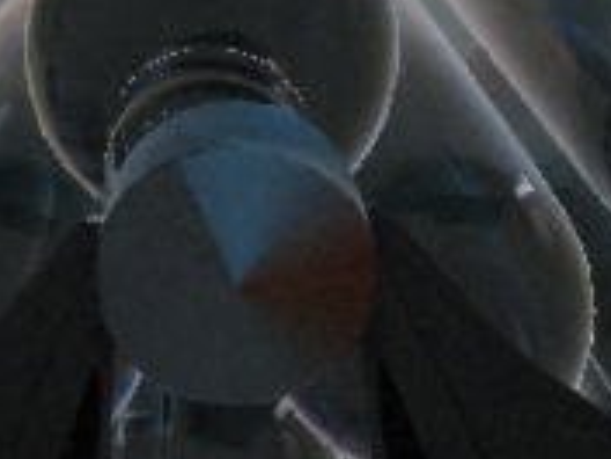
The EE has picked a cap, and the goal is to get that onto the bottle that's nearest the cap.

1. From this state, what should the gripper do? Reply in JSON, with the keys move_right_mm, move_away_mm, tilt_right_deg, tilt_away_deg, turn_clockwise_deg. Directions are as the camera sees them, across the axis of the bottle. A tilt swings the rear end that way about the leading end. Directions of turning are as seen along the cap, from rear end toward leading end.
{"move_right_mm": -2.9, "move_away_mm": -0.4, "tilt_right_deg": 0, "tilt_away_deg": 5, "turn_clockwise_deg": 0}
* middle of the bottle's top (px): (208, 202)
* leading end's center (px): (234, 221)
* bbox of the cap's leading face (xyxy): [109, 100, 359, 332]
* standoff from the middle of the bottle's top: 4.0 mm
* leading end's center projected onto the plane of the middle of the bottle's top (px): (234, 205)
